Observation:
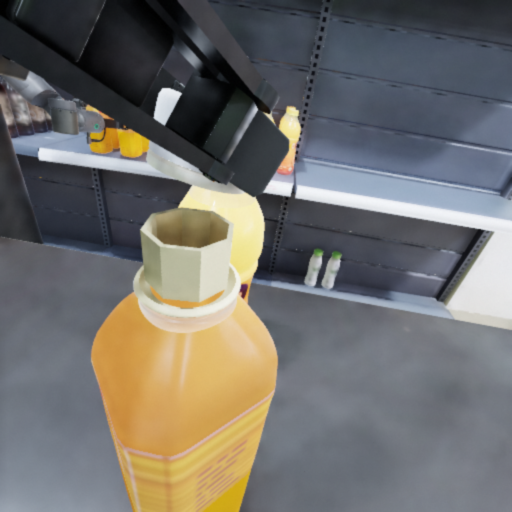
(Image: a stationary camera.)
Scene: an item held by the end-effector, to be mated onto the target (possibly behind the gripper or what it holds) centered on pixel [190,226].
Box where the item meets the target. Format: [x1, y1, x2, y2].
[100, 120, 270, 290]
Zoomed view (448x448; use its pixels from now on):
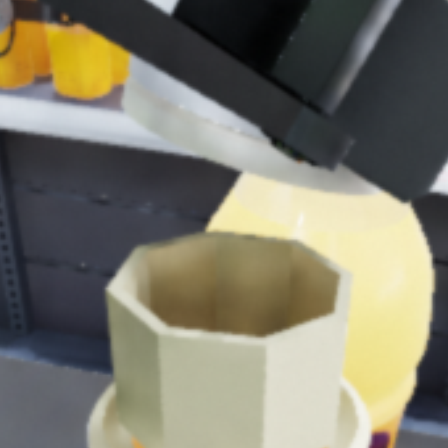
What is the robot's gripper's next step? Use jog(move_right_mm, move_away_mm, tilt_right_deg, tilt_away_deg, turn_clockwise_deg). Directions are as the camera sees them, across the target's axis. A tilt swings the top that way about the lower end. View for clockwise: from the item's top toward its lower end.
jog(-2.3, -17.9, -13, -6, 0)
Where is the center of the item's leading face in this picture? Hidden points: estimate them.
(260, 144)
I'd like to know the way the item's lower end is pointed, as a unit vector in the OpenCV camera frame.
[-0.33, 0.85, 0.40]
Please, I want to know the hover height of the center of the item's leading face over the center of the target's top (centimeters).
0.94 cm
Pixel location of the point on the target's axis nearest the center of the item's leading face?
(238, 199)
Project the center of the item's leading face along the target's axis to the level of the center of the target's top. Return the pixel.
(258, 216)
